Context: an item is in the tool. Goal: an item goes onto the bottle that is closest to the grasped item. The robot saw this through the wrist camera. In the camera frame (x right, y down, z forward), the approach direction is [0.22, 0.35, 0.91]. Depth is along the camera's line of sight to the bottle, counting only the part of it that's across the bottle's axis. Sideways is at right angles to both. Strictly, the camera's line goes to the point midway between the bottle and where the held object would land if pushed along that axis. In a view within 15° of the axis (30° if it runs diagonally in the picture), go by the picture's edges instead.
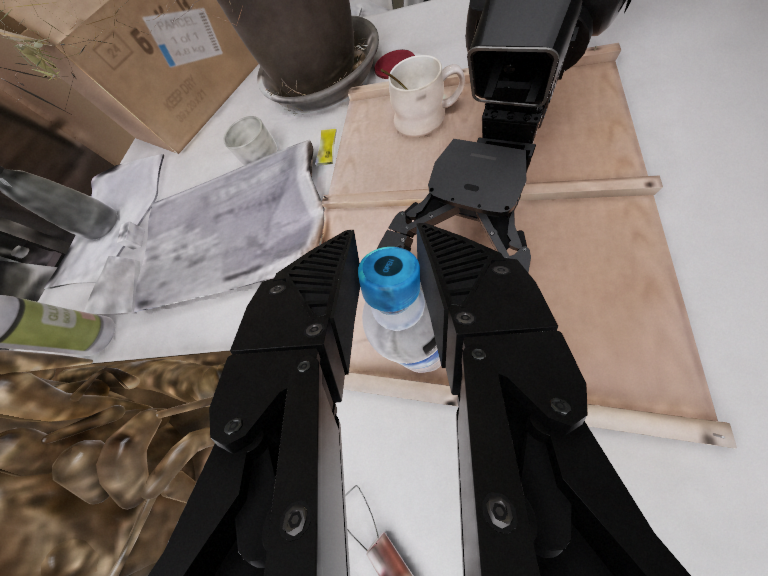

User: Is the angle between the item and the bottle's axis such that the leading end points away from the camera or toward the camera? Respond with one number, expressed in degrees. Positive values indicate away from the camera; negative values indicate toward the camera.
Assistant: -15

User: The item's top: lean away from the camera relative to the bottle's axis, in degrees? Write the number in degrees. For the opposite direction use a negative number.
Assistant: 15

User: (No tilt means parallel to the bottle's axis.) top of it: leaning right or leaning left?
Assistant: right

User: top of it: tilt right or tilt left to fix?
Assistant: left

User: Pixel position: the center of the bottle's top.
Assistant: [392, 295]

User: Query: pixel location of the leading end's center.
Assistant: [390, 288]

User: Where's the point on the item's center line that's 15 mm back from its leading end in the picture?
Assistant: [388, 268]

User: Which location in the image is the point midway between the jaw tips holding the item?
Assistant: [387, 252]

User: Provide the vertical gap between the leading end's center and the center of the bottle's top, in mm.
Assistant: 8.4 mm

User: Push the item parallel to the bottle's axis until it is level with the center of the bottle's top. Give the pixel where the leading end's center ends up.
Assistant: [393, 293]
